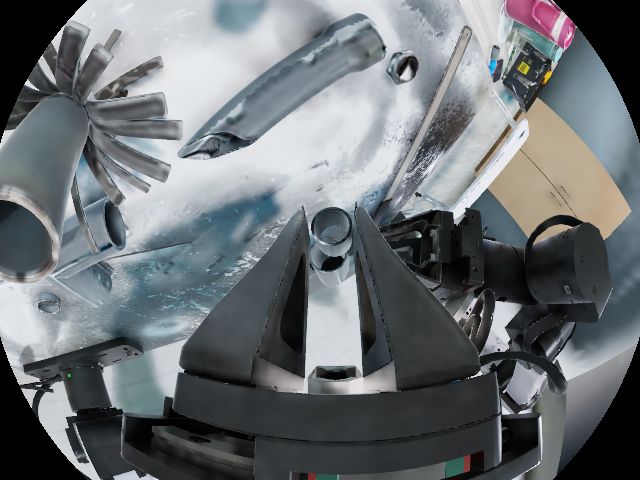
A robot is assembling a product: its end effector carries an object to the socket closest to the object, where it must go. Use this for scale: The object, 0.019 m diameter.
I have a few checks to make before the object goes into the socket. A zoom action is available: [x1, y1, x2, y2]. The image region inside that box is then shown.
[290, 180, 420, 310]
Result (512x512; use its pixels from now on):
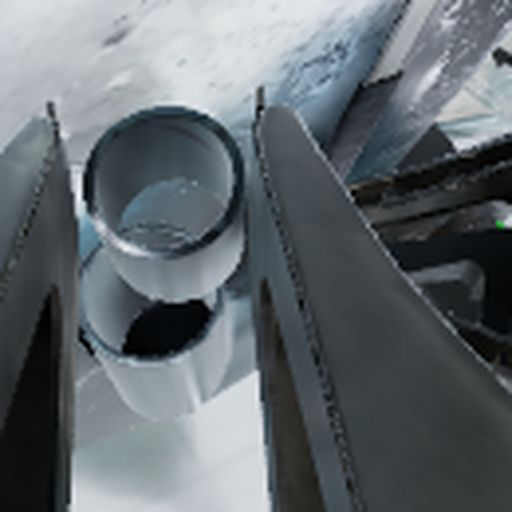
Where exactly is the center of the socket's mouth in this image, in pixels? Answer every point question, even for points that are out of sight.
[149, 292]
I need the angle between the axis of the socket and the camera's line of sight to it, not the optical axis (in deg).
20
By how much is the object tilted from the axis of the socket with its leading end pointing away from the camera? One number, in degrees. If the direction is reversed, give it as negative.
7
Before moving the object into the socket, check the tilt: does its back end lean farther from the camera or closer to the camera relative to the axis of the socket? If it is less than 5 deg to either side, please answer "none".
Closer
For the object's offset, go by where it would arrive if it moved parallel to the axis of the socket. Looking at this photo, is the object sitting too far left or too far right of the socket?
It's sitting too far right.
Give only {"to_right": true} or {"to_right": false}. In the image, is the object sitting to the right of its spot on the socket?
{"to_right": true}
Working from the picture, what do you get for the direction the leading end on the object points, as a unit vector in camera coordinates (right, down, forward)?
[0.13, 0.27, 0.95]
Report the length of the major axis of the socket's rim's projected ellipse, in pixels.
134
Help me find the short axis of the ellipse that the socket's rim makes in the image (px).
124
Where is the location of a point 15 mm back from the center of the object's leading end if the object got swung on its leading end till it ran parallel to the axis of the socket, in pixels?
[167, 189]
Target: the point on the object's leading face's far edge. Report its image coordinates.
[160, 174]
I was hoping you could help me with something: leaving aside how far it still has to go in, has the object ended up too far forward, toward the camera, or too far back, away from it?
forward
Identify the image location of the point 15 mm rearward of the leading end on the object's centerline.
[168, 203]
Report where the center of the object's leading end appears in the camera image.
[176, 236]
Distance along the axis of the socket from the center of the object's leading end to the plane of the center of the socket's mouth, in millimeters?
37.6 mm
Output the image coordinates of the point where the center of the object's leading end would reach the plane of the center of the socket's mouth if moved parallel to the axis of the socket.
[191, 318]
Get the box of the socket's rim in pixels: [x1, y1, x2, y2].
[82, 231, 215, 357]
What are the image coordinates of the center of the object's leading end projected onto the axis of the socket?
[122, 205]
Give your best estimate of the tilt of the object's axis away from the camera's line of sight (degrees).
16
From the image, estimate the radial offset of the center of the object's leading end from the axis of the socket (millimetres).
9.2
